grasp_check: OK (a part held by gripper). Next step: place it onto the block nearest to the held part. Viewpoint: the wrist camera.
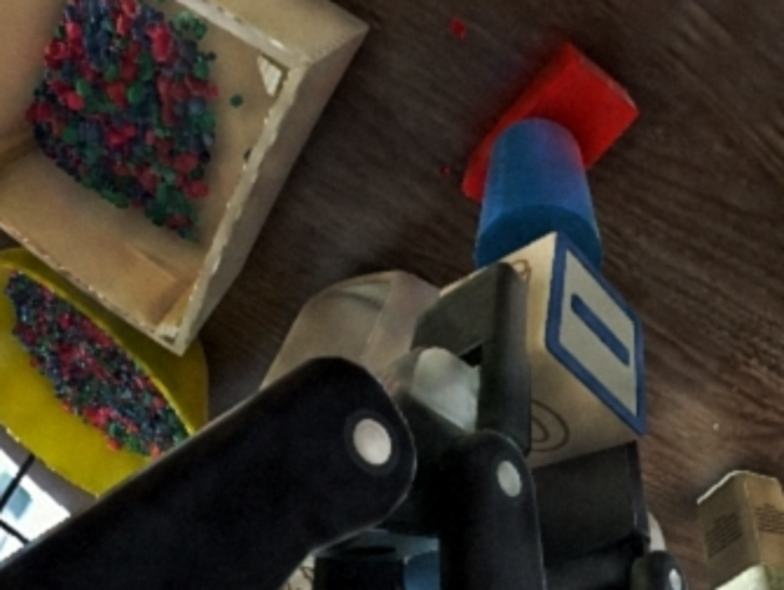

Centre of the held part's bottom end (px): x=540, y=305
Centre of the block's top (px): x=538, y=262
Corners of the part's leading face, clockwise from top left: x=438, y=288, x=561, y=224, x=641, y=320, x=523, y=367
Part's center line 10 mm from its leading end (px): x=535, y=341
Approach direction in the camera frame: [0.07, -0.48, 0.87]
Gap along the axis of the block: 15.4 mm
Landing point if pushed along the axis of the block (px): x=539, y=264
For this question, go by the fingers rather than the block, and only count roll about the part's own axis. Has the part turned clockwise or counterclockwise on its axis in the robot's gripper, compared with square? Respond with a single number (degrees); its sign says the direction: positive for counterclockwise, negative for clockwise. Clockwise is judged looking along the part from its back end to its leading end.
0
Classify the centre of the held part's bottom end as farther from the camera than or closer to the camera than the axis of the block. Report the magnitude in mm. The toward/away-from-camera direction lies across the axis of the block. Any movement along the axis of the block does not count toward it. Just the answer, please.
0.6 mm farther
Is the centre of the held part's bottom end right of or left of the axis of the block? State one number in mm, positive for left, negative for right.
-0.2
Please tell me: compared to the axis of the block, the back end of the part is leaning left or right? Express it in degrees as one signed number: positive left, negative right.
6
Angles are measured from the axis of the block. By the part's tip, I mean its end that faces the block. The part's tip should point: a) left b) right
a
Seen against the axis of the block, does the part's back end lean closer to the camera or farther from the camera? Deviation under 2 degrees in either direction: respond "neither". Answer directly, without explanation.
Farther
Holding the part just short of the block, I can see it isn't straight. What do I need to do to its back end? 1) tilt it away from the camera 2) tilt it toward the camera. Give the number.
2
